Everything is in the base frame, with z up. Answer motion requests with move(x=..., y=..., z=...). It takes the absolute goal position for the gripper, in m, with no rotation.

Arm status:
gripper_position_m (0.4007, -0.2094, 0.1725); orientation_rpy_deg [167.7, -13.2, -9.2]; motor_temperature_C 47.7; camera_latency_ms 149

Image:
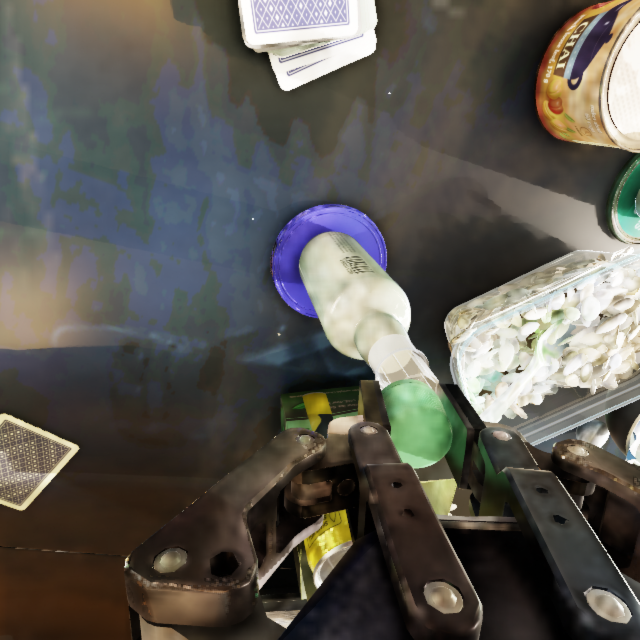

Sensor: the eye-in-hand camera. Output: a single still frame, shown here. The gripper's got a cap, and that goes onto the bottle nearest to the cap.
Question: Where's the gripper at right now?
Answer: (0.4007, -0.2094, 0.1725)
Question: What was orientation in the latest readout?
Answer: [167.7, -13.2, -9.2]
